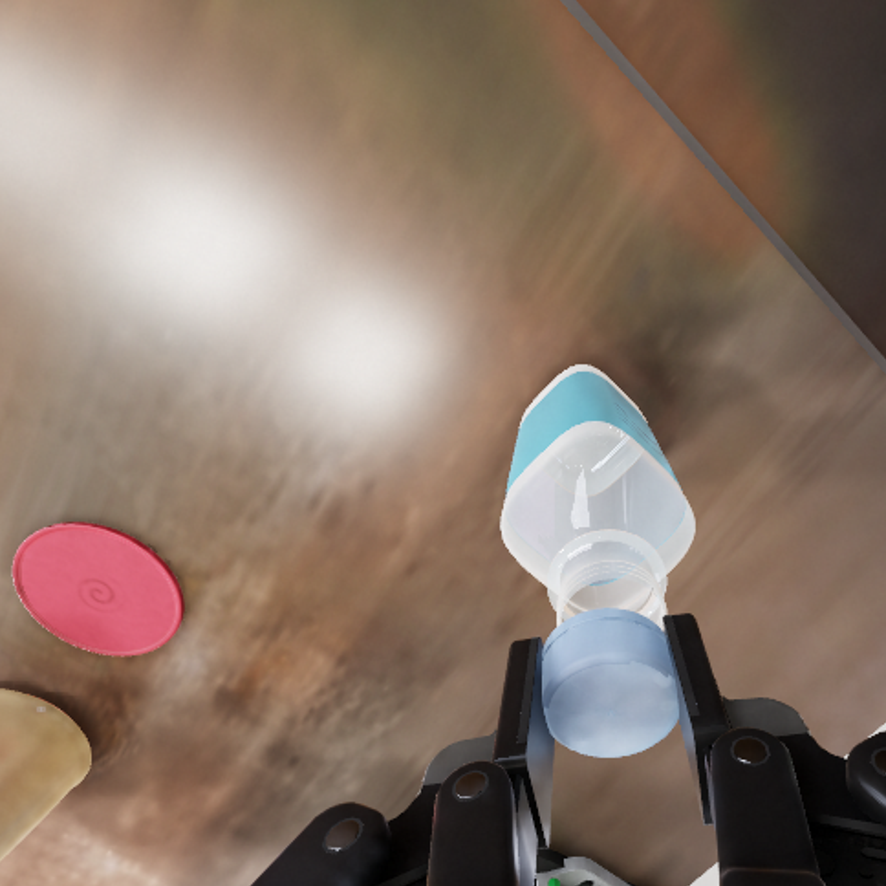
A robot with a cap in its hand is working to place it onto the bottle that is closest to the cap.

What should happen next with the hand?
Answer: Tilt the cap's back end 2° closer to the camera, pivoting on its leading end. Shift the cap 3 mm right and 6 mm closer to the camera. Then slide it straight on.
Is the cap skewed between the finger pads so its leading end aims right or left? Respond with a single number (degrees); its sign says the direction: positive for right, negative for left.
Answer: -1
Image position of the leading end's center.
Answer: [606, 659]
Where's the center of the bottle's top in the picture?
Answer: [612, 621]
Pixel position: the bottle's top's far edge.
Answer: [618, 664]
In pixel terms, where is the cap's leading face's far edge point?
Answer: [612, 706]
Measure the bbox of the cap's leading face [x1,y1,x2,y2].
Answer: [540, 606, 671, 706]
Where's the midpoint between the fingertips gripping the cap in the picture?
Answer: [606, 660]
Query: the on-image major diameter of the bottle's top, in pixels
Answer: 110
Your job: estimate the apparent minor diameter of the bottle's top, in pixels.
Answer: 89
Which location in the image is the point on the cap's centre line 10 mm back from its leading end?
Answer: [609, 691]
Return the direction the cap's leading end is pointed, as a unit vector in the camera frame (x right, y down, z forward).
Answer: [-0.03, -0.44, 0.90]
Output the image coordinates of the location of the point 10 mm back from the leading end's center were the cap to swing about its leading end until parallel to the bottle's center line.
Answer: [610, 690]
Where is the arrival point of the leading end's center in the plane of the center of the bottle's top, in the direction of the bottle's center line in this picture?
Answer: [604, 642]
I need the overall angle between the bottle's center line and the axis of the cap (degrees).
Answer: 2
